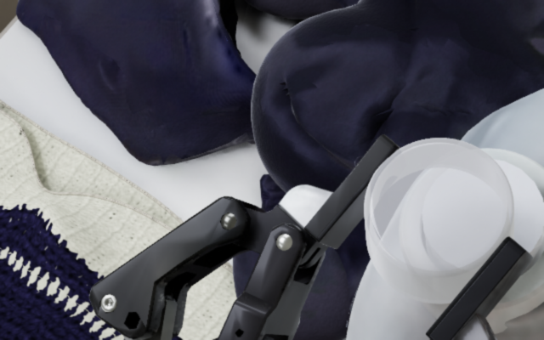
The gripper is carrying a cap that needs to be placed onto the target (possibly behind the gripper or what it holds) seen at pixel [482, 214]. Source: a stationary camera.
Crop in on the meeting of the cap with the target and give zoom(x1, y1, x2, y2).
zoom(260, 50, 540, 330)
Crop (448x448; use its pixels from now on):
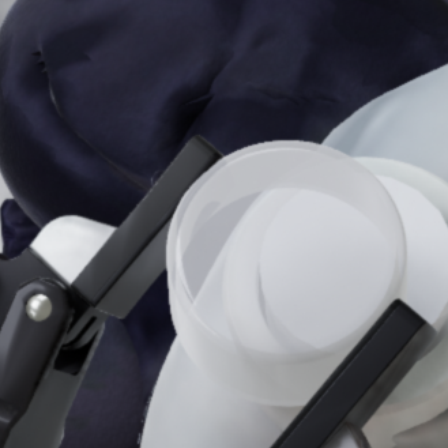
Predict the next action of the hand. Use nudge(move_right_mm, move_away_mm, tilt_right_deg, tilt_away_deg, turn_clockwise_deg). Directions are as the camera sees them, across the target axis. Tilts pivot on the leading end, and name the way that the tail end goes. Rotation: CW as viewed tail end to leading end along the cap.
nudge(14.6, 11.1, -3, 2, 0)
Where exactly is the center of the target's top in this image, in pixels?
(356, 262)
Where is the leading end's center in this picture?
(287, 292)
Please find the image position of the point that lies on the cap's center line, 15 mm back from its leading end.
(286, 267)
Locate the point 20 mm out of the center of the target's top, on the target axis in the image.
(351, 227)
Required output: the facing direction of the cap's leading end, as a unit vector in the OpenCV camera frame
[0.14, 0.36, 0.92]
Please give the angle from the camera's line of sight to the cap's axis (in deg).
18°
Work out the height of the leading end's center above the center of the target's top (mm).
21 mm
